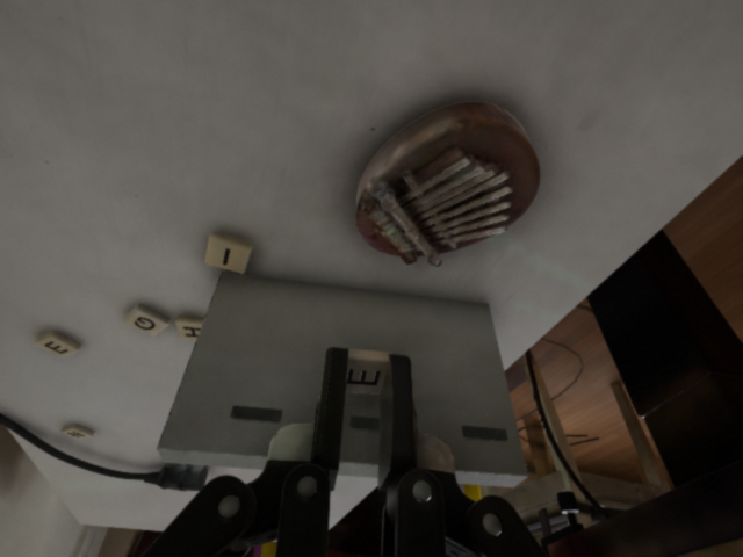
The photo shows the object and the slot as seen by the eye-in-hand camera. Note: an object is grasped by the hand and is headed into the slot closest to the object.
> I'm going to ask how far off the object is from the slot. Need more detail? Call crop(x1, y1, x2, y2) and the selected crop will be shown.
crop(250, 310, 430, 490)
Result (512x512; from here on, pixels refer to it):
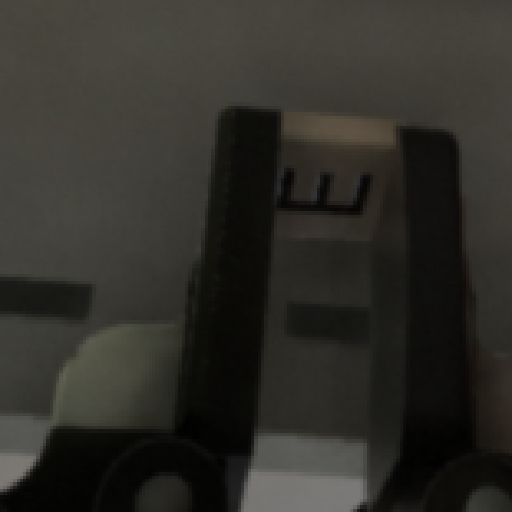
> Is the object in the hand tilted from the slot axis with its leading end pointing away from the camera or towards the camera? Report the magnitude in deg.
7 deg towards
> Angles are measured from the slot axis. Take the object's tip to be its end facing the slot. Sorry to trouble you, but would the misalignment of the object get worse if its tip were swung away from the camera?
No
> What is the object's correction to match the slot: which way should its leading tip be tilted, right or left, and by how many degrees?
Left, 3 degrees
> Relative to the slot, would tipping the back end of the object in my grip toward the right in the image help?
Yes
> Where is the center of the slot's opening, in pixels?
(354, 325)
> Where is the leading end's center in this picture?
(310, 225)
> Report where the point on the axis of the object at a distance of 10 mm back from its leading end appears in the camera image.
(321, 177)
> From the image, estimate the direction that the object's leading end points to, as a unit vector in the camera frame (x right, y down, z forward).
[-0.15, 0.77, 0.62]
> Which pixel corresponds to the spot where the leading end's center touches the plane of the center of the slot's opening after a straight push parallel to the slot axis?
(287, 305)
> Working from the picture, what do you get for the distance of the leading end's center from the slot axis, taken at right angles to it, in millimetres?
10.0
